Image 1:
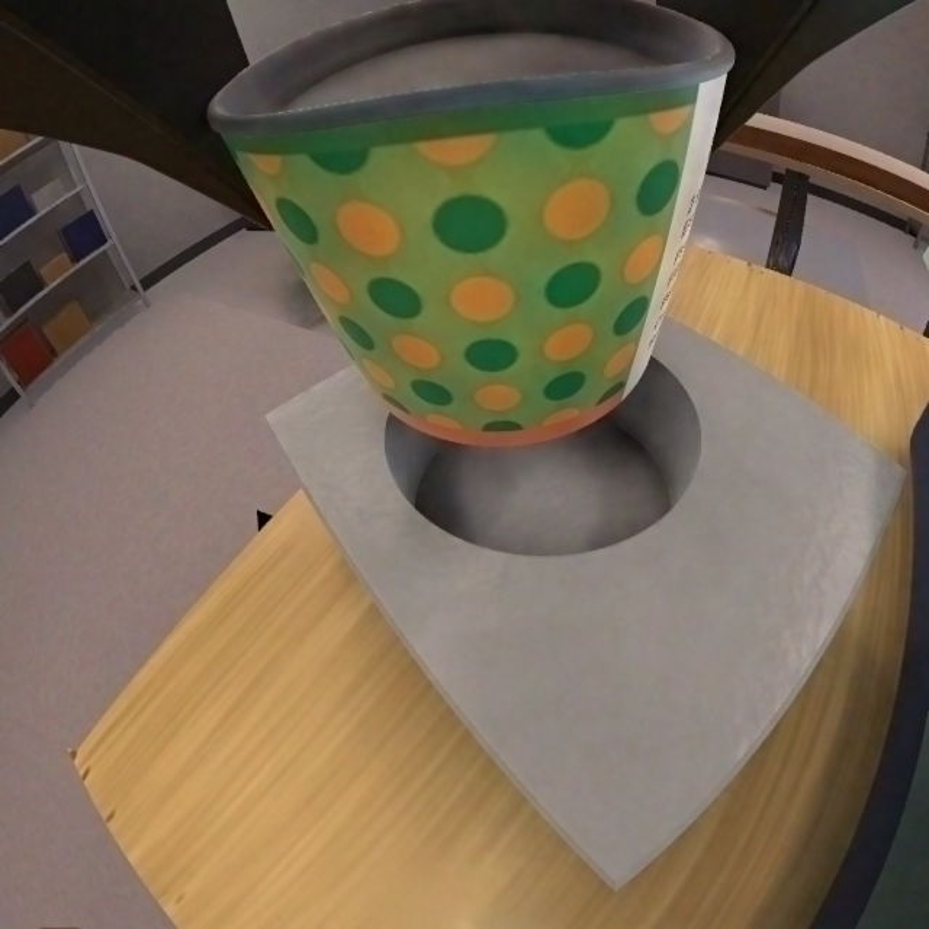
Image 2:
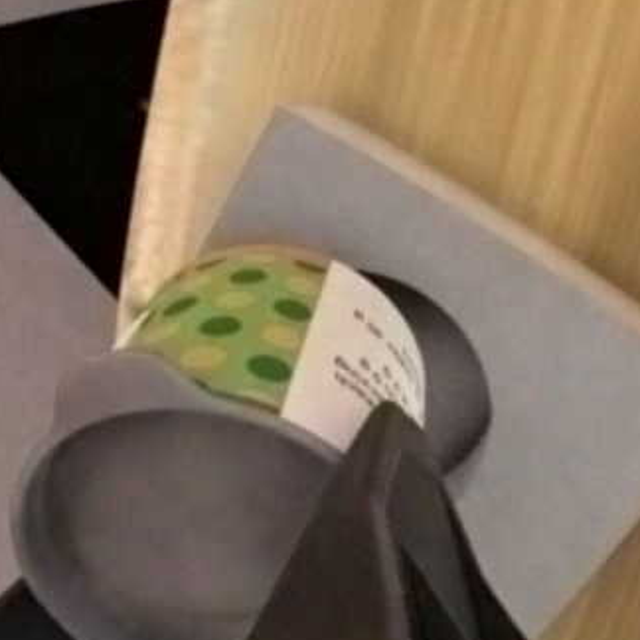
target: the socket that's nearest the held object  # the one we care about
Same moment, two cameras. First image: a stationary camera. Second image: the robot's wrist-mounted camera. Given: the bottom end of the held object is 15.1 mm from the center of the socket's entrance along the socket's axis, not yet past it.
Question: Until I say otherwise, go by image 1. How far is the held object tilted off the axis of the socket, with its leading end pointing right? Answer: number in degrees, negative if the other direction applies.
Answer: 0
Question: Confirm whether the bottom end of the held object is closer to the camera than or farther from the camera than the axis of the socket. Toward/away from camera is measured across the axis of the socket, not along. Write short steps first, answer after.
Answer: Image 1: leading end at (501, 312), socket at (542, 412)
Image 2: leading end at (274, 383), socket at (345, 412)
Let g be the gap along the axis, d the offset away from image 1's camera, and s the offset to the right in image 1
s ≈ -6.9 mm
In image 1 it looks 20.1 mm out along the axis: 0.72 g + 0.69 d + 0.04 s = 20.1
In image 2 it looks 3.1 mm out along the axis: 0.38 g - 0.56 d - 0.73 s = 3.1
Solving: g = 15.1 mm, d = 13.7 mm
=> farther
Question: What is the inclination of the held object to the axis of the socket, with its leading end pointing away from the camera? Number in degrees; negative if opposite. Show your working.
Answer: If it were straight, the held object would be seen about 59° from end-on
It's seen about 44° from end-on
Its back end leans 59 - 44 = 15° closer to the camera, so its leading end points farther from the camera
=> 15
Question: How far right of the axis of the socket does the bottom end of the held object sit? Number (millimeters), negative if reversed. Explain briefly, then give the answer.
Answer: Leading end at (501, 312), socket at (542, 412)
Gap along the axis ≈ 15.1 mm
Pushed straight in, it lands at (507, 370)
Its miss has a component of 33.1 px left
Scale that way ≈ 4.8 px/mm
Offset = 33.1 / 4.8 = 6.9 mm
=> -6.9
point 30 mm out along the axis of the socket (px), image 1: (538, 274)
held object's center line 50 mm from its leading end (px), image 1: (467, 62)
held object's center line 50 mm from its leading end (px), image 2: (214, 551)
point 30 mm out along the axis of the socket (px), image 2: (310, 463)
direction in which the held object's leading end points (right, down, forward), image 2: [0.10, -0.64, 0.76]
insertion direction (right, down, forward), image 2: [0.19, -0.42, 0.89]
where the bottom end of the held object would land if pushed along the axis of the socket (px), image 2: (294, 363)
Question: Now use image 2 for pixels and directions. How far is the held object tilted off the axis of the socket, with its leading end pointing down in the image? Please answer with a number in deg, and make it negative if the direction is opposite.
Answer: -14
